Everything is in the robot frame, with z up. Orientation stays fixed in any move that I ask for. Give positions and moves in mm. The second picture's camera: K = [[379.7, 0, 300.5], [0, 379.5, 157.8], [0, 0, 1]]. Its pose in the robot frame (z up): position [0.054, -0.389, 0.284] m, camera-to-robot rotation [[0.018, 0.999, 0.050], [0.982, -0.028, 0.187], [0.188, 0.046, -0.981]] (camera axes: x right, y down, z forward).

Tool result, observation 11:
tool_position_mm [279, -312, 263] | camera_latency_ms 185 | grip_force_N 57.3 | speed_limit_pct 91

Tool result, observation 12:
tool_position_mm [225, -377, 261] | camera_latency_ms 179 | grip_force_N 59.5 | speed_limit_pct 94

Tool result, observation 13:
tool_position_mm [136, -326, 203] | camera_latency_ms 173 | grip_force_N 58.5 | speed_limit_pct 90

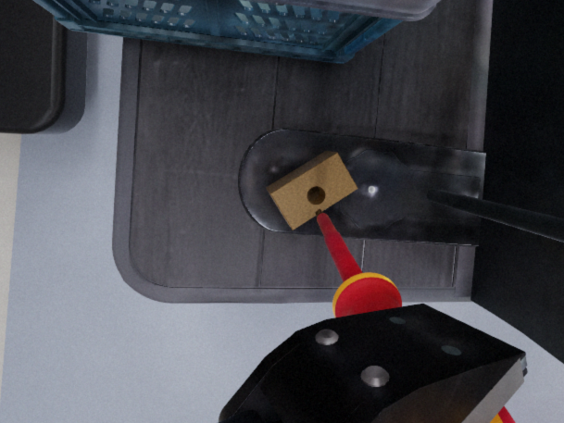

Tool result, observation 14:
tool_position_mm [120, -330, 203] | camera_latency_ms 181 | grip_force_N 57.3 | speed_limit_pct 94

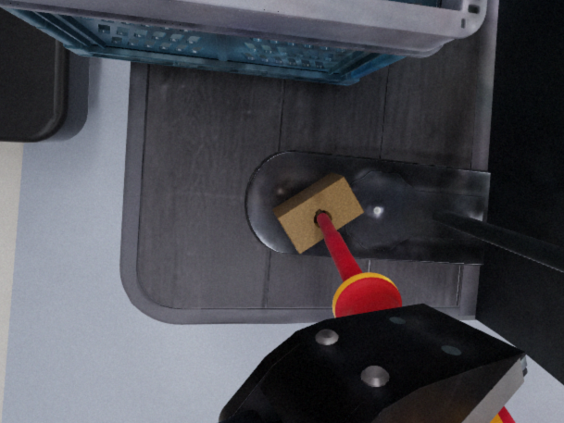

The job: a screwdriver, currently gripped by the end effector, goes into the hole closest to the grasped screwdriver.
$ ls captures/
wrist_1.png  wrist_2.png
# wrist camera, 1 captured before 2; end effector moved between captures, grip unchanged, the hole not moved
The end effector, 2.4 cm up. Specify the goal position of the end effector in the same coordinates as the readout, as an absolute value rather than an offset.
[120, -330, 227]
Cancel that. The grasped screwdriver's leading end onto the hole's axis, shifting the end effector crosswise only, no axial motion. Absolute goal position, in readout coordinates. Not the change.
[128, -325, 203]
